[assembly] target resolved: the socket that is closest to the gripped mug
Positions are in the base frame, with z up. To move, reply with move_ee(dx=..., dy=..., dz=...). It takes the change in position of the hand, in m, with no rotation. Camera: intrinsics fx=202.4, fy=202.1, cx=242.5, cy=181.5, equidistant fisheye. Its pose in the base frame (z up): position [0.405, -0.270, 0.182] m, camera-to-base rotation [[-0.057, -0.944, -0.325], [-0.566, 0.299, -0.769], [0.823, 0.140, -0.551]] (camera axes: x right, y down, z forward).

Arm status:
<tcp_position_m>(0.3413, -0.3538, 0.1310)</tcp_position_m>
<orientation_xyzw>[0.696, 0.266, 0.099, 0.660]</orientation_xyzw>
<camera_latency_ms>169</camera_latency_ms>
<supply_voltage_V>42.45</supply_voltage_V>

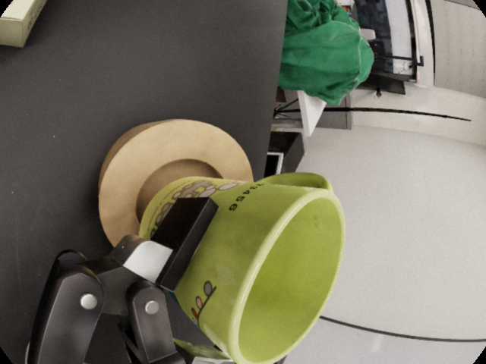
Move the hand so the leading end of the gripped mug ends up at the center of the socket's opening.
move_ee(dx=0.0075, dy=-0.0165, dz=-0.0270)
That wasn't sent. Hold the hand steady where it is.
move_ee(dx=0.0000, dy=0.0000, dz=0.0000)
